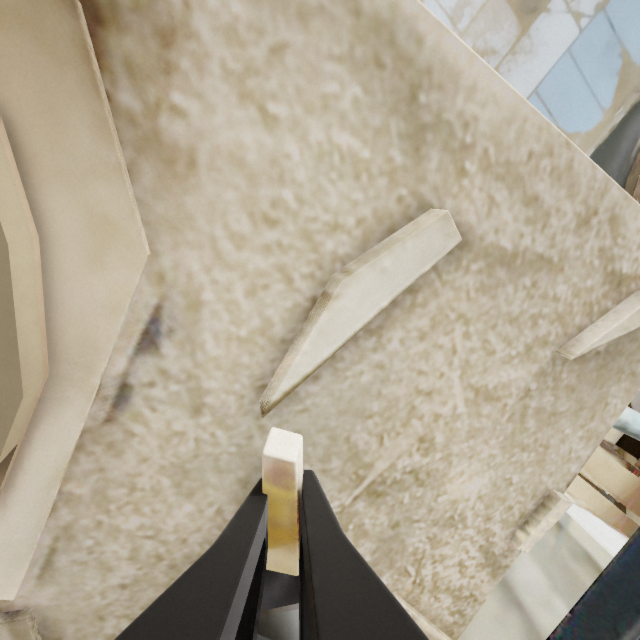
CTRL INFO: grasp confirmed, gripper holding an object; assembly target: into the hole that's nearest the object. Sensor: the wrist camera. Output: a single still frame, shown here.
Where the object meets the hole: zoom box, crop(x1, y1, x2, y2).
crop(170, 400, 410, 640)
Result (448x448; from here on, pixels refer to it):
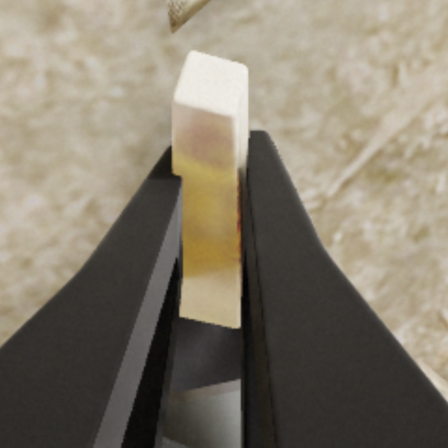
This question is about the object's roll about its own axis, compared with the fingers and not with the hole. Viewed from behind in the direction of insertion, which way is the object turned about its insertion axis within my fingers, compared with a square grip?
Clockwise
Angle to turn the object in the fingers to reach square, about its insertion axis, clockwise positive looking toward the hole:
-10°
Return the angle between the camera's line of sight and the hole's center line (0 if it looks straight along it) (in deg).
35°
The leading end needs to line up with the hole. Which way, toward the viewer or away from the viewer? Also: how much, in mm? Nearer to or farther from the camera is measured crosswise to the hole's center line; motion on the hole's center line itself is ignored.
toward, 4.1 mm
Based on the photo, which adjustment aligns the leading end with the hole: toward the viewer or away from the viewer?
toward
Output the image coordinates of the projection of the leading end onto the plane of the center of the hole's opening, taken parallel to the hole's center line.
(213, 317)
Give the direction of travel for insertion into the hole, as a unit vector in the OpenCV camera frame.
[-0.04, 0.95, 0.32]
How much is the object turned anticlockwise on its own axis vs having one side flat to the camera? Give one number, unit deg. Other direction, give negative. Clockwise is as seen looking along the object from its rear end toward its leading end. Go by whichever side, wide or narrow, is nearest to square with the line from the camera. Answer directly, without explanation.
-14
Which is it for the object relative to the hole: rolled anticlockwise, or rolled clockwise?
clockwise
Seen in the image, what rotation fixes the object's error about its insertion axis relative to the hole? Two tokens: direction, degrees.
anticlockwise 21
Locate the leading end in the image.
(213, 294)
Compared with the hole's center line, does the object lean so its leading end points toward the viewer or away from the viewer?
away
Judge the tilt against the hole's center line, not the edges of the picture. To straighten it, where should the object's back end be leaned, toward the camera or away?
It should be leaned away from the camera.
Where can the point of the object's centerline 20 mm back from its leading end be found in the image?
(213, 212)
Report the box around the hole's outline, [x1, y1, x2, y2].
[164, 296, 262, 394]
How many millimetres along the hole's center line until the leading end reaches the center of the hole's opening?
5.2 mm
